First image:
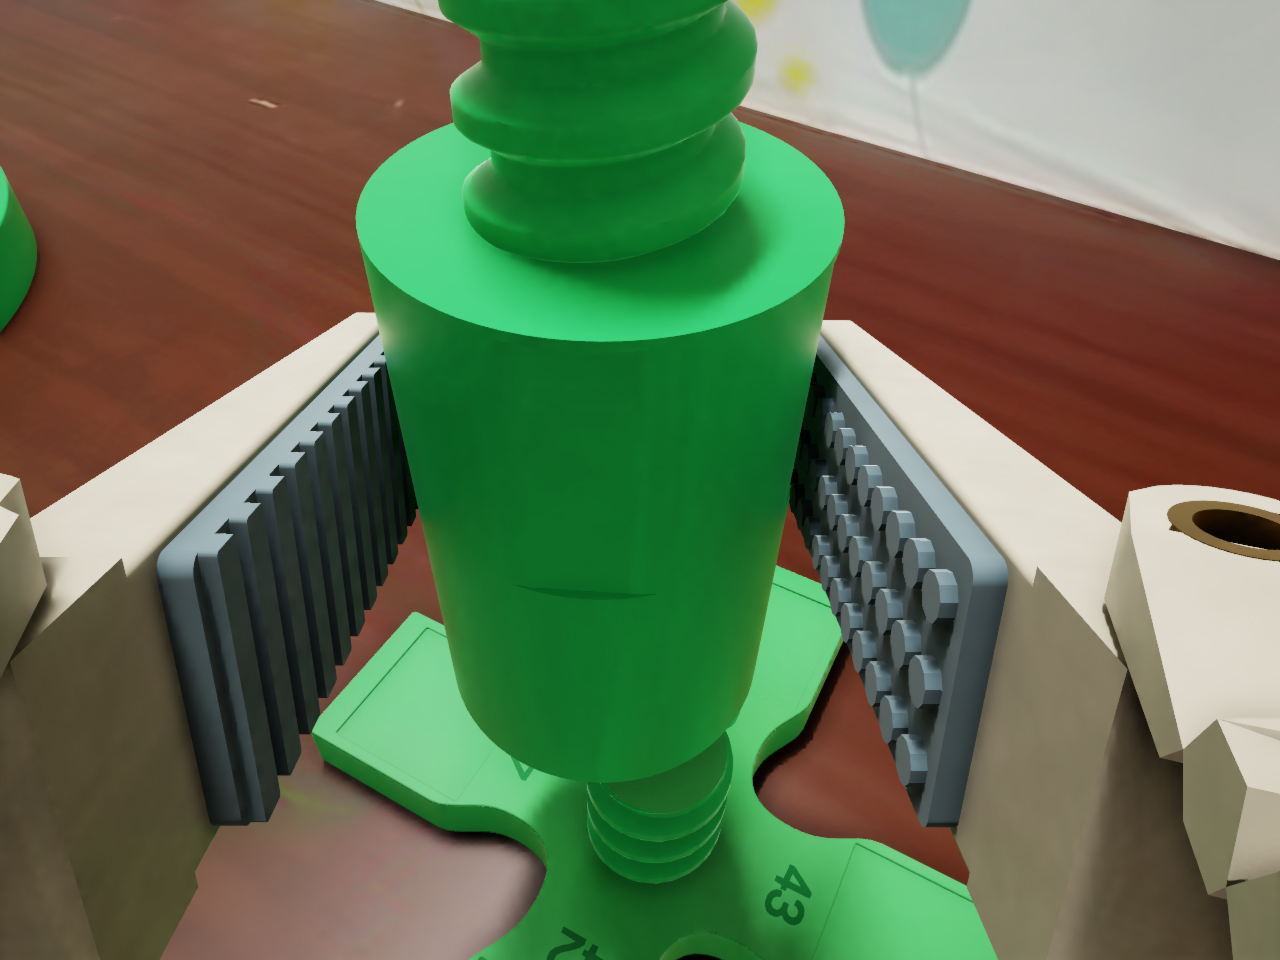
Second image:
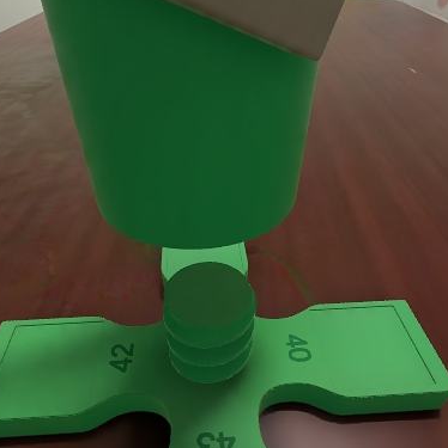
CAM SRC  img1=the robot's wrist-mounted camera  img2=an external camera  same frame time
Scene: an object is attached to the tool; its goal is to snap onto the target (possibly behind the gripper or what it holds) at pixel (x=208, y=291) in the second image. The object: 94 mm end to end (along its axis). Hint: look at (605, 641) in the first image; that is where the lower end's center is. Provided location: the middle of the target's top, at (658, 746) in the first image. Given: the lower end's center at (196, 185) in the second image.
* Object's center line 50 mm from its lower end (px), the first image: (603, 353)
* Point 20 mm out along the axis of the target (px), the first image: (664, 676)
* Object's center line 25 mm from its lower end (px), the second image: (190, 54)
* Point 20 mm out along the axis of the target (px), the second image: (206, 226)
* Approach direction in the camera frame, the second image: [0.01, 0.73, 0.69]
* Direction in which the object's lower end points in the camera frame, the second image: [0.01, 0.73, 0.68]
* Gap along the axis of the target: 24.5 mm
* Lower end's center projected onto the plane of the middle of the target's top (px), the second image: (200, 266)
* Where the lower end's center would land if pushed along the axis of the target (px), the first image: (605, 730)

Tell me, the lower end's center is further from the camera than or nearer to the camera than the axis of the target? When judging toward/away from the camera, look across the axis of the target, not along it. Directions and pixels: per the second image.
Further

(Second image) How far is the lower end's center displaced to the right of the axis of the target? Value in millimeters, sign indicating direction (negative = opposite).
-1.8

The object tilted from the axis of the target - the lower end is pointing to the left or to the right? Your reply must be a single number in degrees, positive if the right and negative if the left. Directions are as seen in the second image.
0
